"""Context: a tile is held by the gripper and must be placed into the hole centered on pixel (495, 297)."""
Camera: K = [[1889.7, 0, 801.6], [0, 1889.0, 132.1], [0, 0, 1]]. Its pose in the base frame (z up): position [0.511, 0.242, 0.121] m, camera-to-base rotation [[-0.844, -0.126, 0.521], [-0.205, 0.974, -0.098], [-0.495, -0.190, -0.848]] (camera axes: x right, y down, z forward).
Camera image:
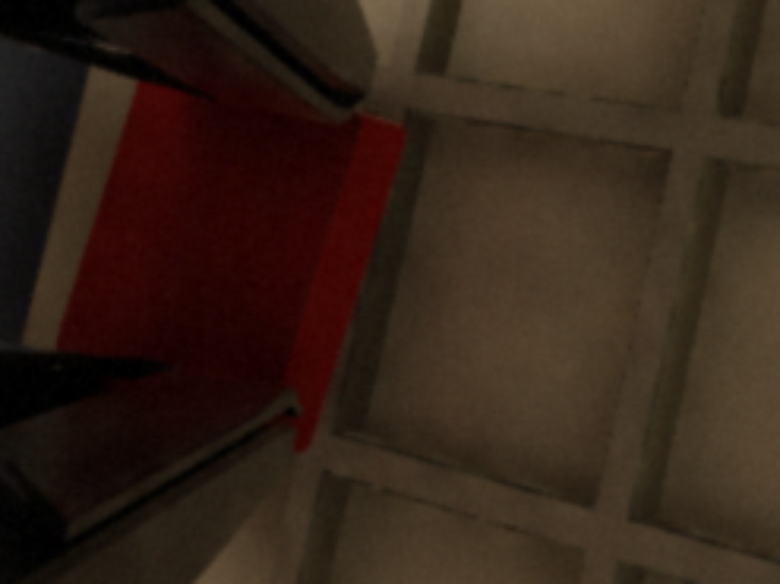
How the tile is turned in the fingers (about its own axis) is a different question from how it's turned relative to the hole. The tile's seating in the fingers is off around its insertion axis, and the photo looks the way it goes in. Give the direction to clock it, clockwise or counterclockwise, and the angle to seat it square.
counterclockwise, 6.2°

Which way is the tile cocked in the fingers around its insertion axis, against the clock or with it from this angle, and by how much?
With the clock, 6.2°

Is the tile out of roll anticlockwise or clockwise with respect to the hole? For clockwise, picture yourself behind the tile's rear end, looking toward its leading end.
clockwise

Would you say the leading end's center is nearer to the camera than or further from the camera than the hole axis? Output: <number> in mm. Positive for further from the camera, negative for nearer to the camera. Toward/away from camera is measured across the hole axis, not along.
17

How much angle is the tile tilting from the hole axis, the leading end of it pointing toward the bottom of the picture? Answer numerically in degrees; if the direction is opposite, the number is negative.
-0.6

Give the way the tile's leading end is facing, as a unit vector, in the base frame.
[-0.01, -0.01, -1.00]

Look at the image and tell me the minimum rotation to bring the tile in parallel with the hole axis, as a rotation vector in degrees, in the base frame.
[1, -1, 0]

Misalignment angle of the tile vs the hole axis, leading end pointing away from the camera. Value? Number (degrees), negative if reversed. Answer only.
-0.8

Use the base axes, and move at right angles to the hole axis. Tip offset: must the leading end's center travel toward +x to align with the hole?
no

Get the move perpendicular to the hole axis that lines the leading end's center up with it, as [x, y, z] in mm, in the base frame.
[-16.7, -0.1, 0.0]

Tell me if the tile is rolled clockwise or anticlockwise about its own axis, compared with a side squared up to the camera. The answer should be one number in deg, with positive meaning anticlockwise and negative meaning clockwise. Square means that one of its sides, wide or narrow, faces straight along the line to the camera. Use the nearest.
-8.5

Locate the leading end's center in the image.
[250, 246]

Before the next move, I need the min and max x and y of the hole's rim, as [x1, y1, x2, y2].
[332, 109, 670, 508]

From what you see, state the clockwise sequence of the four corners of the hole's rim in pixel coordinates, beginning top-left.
[407, 109], [670, 152], [593, 508], [332, 432]

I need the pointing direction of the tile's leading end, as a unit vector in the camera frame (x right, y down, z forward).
[0.51, 0.18, 0.84]

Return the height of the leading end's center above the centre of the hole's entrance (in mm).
10

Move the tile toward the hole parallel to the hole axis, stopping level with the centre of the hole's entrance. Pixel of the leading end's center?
[339, 263]
